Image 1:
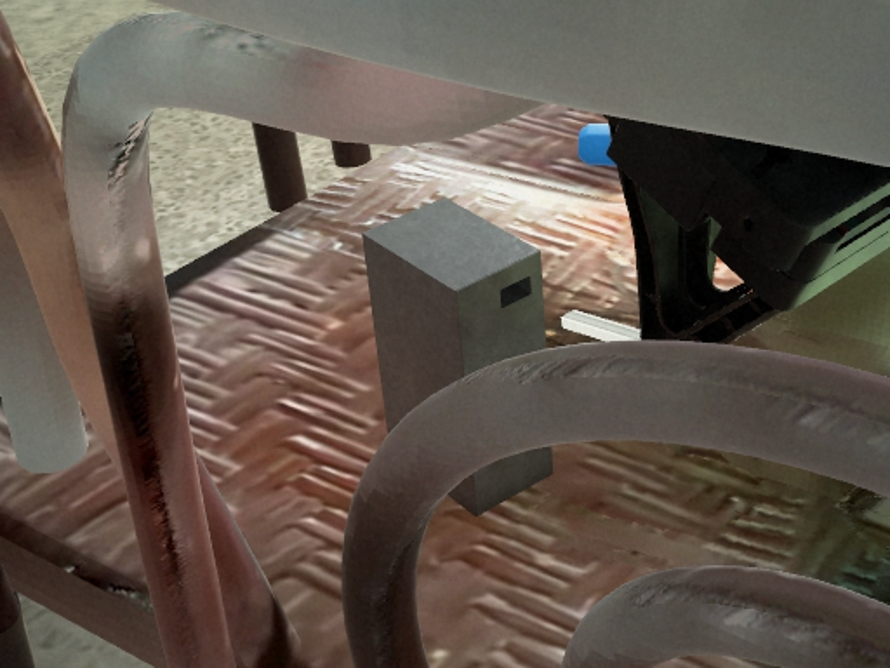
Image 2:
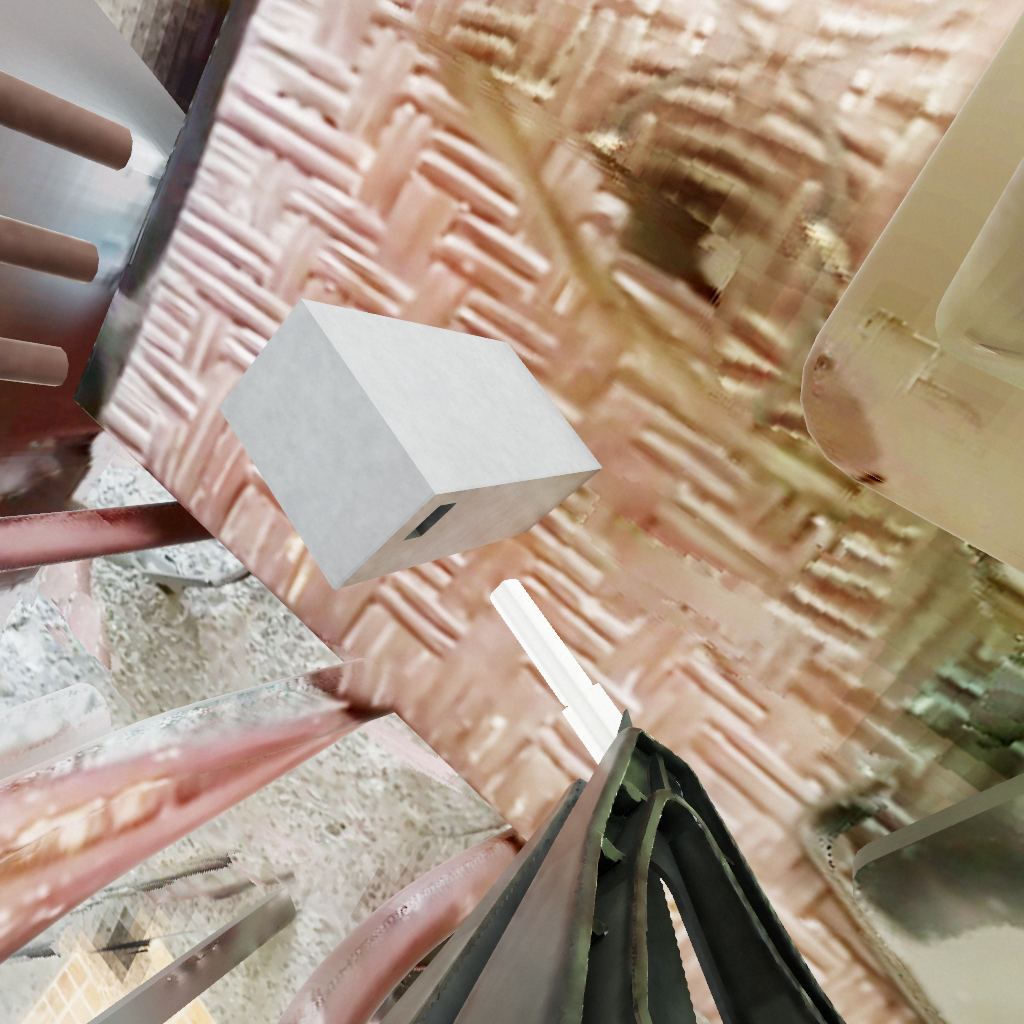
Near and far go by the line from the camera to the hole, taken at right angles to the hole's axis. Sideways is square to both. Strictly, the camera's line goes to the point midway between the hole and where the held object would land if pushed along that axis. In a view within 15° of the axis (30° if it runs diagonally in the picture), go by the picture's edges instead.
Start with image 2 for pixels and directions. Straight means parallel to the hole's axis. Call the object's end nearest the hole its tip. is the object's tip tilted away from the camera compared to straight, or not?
yes

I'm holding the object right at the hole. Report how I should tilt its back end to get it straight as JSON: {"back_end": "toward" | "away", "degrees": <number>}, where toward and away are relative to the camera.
{"back_end": "away", "degrees": 10}

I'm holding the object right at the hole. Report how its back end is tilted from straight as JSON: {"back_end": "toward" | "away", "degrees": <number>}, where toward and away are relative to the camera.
{"back_end": "toward", "degrees": 10}

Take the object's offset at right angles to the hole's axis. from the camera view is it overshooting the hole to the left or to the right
to the right
